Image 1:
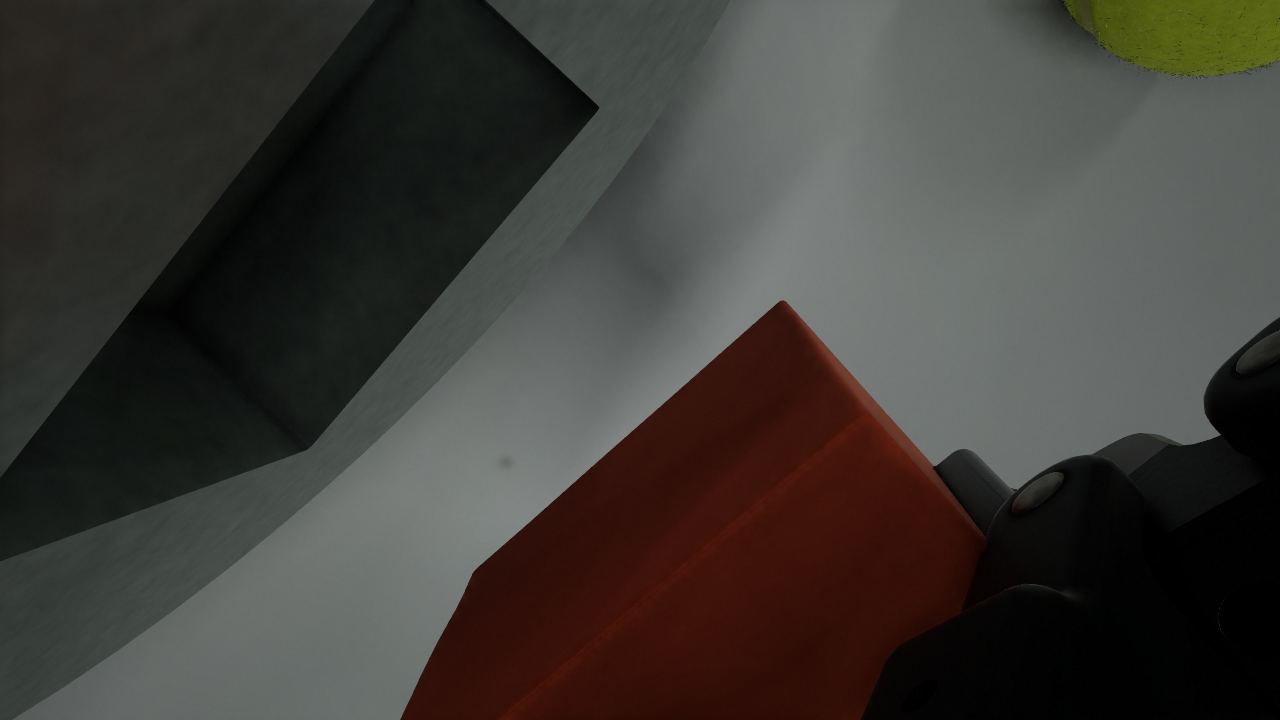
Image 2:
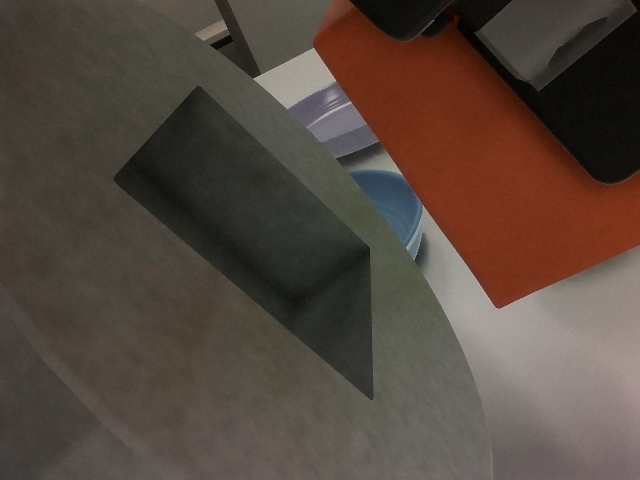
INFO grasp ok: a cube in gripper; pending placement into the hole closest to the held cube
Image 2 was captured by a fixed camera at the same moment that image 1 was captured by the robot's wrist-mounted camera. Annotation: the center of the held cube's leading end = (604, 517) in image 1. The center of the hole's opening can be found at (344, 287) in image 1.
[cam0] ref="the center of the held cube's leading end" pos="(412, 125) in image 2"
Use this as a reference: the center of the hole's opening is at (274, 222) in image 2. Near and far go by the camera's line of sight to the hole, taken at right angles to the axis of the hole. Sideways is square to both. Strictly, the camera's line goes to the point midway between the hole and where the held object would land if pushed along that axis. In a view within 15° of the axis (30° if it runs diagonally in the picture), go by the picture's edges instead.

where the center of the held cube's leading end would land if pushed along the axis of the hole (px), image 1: (361, 288)
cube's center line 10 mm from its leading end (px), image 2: (453, 100)
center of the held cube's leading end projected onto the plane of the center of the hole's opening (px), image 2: (288, 235)
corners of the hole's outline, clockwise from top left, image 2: (198, 84), (370, 247), (373, 402), (111, 179)

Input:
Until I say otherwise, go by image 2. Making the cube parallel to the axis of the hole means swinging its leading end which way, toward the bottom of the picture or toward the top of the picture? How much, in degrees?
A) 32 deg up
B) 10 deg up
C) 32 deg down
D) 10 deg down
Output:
D

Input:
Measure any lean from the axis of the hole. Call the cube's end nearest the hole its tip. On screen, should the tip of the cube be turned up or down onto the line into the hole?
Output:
down
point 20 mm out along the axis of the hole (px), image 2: (335, 166)

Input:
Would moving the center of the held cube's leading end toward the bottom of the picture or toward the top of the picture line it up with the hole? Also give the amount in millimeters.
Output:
4 mm up

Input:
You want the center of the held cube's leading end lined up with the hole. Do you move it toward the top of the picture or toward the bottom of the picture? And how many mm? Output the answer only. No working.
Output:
4 mm up
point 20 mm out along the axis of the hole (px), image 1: (475, 410)

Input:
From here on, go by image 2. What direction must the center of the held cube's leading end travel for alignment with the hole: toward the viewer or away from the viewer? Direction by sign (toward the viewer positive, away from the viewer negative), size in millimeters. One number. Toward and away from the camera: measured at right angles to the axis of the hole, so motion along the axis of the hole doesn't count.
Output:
1

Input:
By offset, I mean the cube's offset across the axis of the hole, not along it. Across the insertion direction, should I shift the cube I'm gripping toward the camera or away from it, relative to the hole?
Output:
I should shift it toward the camera.
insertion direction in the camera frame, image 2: [-0.71, 0.61, 0.36]

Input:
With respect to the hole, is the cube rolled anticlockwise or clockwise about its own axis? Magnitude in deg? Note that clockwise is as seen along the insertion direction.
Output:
1 deg anticlockwise
